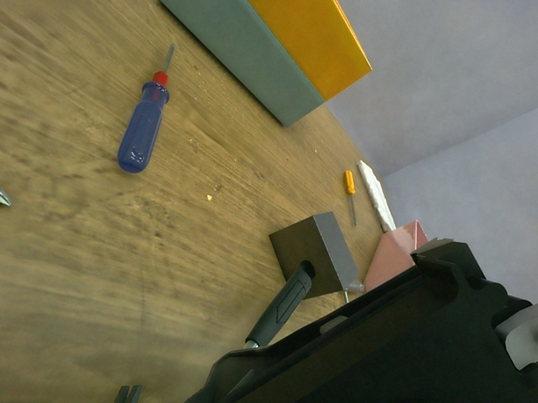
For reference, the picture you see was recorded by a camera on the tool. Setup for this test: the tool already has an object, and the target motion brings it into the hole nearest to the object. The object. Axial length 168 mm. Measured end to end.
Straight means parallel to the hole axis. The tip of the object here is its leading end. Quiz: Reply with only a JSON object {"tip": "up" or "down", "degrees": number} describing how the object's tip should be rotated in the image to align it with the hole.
{"tip": "down", "degrees": 12}
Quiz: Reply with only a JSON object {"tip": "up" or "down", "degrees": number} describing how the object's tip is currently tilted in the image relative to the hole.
{"tip": "up", "degrees": 12}
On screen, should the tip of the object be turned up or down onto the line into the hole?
down
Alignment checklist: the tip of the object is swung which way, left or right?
left
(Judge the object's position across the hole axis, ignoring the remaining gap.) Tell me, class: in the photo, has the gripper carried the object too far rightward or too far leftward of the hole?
It has carried it too far rightward.
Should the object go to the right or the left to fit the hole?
It should go to the left.
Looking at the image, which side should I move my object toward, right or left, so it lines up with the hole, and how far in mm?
Left, 6.7 mm
